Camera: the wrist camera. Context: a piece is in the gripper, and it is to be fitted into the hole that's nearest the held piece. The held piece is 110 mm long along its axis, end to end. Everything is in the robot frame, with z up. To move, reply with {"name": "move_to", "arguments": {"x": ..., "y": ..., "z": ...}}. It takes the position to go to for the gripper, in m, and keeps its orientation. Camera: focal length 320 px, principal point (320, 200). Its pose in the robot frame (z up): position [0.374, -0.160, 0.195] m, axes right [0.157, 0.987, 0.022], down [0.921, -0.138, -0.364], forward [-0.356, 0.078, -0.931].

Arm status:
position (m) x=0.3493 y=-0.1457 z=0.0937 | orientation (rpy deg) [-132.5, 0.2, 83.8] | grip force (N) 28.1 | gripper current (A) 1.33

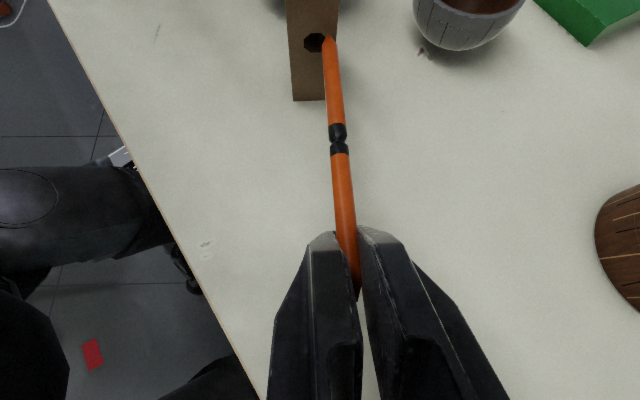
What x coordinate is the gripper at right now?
0.3493 m
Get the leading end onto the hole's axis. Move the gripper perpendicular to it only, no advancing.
{"name": "move_to", "arguments": {"x": 0.3488, "y": -0.1511, "z": 0.0886}}
